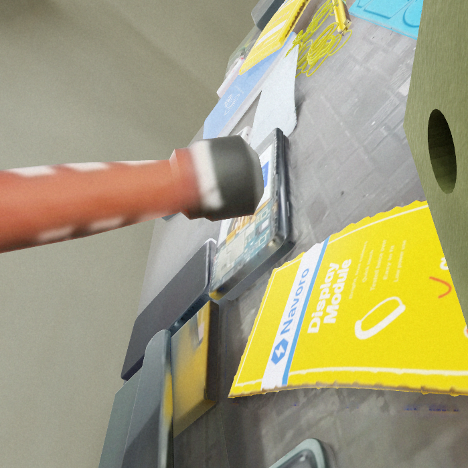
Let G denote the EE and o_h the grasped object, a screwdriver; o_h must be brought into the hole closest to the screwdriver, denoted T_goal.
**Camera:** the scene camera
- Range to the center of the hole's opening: 9.3 cm
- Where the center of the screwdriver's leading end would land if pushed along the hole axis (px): [435, 128]
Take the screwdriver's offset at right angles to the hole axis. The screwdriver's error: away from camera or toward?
Away from the camera.
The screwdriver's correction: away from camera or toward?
Toward the camera.
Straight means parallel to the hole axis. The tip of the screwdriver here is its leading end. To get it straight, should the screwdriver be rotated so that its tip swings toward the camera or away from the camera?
Toward the camera
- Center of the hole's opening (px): [441, 152]
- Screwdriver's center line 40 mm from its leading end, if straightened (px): [67, 224]
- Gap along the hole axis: 35 mm
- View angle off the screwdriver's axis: 82°
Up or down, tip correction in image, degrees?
Up 6°
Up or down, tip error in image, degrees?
Down 6°
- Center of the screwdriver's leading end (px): [259, 174]
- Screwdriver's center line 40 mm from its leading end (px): [38, 205]
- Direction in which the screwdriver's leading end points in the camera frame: [0.96, -0.20, 0.19]
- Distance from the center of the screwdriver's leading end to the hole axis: 5 mm
